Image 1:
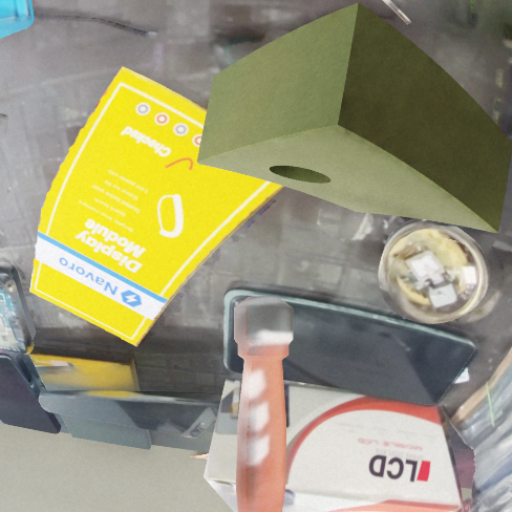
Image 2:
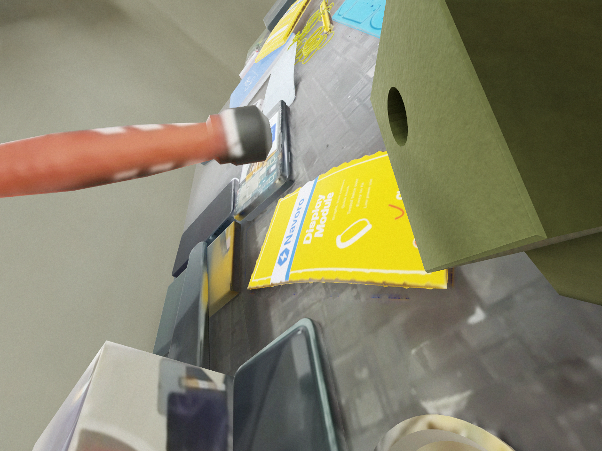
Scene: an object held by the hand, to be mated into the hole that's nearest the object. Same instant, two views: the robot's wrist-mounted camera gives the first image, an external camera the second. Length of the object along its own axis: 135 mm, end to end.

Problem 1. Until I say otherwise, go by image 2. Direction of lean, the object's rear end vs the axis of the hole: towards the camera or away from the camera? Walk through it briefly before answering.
If it were straight, the object would be seen about 95° from end-on
It's seen about 82° from end-on
Its rear end leans 95 - 82 = 13° towards the camera, so its leading end points away from the camera
Final answer: towards
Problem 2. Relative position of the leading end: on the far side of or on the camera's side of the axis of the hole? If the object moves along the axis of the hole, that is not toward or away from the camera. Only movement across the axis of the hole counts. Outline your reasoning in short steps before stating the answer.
Image 2: leading end at (269, 132), hole at (396, 117)
Image 1: leading end at (264, 297), hole at (300, 174)
Let g be the gap along the axis, d the offset away from image 2's camera, and s the offset downward in image 2
s ≈ -4.6 mm
In image 2 it looks 33.5 mm out along the axis: 0.96 g + 0.29 d + 0.01 s = 33.5
In image 1 it looks -3.2 mm across the axis (right is positive): -0.92 d + 0.4 s = -3.2
Solving: g = 34.5 mm, d = 1.5 mm
Final answer: far side
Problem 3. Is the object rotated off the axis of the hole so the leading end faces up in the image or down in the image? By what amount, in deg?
down, 6°
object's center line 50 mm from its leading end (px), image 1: (260, 481)
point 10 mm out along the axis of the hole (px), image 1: (293, 209)
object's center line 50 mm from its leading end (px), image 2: (70, 160)
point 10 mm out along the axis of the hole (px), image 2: (360, 126)
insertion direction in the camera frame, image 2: [0.97, -0.23, -0.06]
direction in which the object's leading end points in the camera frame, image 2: [0.96, -0.20, 0.19]
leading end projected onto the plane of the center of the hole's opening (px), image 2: (392, 100)
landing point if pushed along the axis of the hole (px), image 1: (288, 169)
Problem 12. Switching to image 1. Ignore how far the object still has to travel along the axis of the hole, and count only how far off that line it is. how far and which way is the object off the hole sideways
3.2 mm left
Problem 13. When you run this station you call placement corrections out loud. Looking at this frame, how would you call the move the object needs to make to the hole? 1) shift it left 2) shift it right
2
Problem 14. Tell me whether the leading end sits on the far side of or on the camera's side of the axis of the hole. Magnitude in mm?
camera's side, 3.6 mm
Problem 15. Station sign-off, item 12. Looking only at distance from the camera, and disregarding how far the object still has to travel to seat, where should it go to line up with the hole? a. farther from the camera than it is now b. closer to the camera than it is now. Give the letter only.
a
